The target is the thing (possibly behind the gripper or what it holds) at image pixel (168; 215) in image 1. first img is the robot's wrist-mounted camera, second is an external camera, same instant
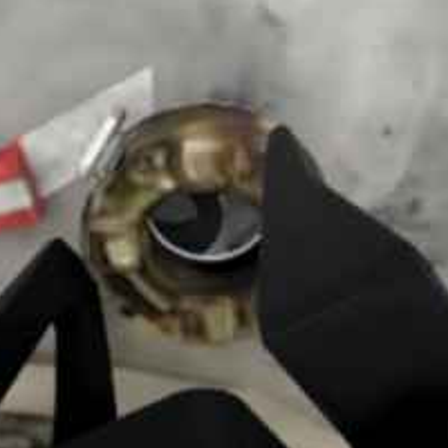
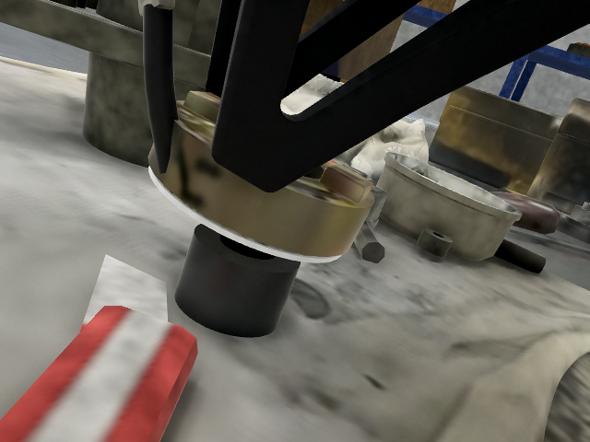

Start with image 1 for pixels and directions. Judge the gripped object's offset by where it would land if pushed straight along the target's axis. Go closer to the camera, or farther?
Farther.

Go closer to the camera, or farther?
Farther.

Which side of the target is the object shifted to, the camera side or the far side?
The camera side, 7 mm.

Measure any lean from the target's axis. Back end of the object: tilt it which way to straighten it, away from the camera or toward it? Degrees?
Toward the camera, 6°

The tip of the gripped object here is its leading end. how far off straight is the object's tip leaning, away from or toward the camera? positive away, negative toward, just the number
-6°

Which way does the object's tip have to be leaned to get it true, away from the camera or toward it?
Away

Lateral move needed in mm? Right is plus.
-9 mm

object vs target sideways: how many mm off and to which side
9 mm, right

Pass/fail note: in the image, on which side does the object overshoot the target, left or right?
Right
